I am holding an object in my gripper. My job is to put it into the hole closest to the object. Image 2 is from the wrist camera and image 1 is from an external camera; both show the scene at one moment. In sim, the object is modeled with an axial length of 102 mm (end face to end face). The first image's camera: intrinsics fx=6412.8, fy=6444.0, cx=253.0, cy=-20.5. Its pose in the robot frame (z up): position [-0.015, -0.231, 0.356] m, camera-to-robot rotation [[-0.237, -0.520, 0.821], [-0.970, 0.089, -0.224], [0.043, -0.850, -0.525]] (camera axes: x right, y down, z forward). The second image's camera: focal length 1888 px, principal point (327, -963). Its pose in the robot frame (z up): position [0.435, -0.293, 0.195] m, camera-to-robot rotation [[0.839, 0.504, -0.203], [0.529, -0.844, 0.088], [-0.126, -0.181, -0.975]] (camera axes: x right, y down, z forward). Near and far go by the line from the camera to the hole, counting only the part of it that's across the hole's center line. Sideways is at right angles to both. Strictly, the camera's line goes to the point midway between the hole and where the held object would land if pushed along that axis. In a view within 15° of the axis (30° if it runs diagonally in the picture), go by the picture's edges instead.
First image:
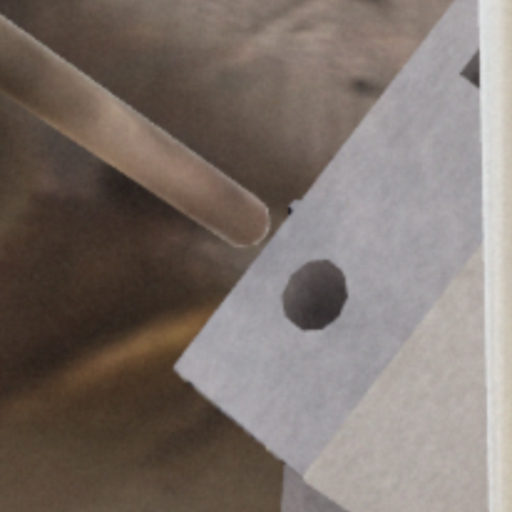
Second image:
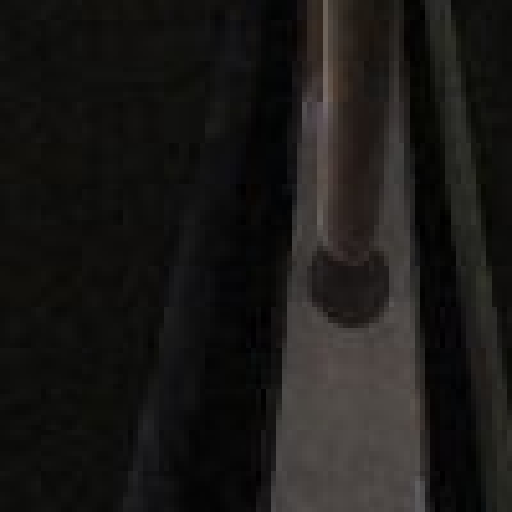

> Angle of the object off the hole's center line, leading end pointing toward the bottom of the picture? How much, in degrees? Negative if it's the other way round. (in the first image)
-1.2
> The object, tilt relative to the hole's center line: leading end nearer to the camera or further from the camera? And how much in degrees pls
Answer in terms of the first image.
0.5 degrees nearer
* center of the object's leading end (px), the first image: (257, 229)
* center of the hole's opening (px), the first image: (315, 295)
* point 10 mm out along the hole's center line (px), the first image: (261, 257)
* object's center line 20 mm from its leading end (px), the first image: (141, 152)
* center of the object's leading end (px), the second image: (350, 242)
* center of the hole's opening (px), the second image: (349, 281)
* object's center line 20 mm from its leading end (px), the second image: (348, 117)
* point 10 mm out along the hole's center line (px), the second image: (347, 228)
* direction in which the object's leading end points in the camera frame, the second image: [0.01, 0.83, 0.56]
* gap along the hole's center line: 12.2 mm
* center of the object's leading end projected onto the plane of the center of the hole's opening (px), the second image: (352, 306)
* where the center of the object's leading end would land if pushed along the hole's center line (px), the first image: (322, 276)
